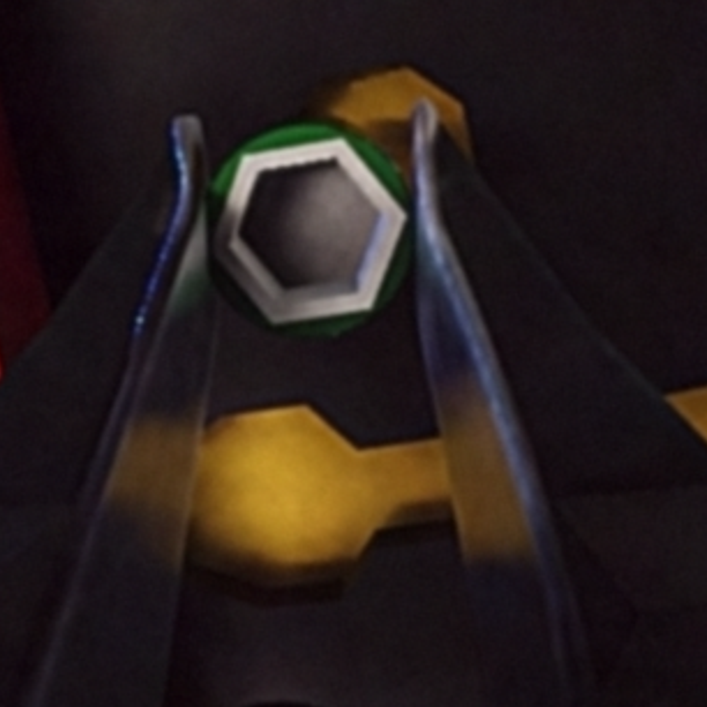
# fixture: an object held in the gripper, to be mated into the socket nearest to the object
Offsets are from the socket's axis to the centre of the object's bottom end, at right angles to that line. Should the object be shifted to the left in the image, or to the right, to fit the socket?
It should be shifted to the right.

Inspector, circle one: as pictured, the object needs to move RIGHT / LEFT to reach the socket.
Right

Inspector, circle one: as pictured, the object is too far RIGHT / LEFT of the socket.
Left

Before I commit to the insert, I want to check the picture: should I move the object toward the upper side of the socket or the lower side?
Move it toward the upper side in the picture.

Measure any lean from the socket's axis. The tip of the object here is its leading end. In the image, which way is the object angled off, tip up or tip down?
Tip down

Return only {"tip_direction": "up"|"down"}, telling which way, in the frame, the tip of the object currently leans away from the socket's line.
{"tip_direction": "down"}

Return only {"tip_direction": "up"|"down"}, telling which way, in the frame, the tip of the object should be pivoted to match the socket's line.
{"tip_direction": "up"}
